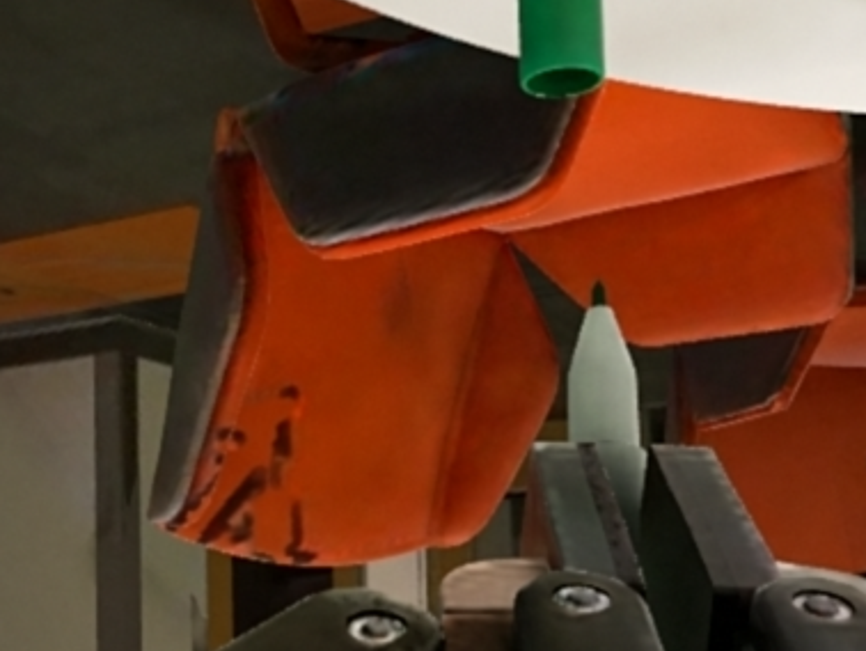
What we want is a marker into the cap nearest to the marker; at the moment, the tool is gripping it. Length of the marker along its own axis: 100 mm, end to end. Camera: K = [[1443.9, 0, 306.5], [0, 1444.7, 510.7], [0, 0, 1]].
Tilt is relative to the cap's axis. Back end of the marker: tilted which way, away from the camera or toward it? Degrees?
Toward the camera, 13.8°
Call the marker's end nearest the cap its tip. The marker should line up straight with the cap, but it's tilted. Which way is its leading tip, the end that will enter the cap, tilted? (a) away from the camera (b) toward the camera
a
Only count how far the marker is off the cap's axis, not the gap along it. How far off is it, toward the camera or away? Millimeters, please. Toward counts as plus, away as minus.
-5.3 mm
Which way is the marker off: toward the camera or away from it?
Away from the camera, 5.3 mm.
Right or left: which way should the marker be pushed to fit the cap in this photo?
It should be pushed to the left.
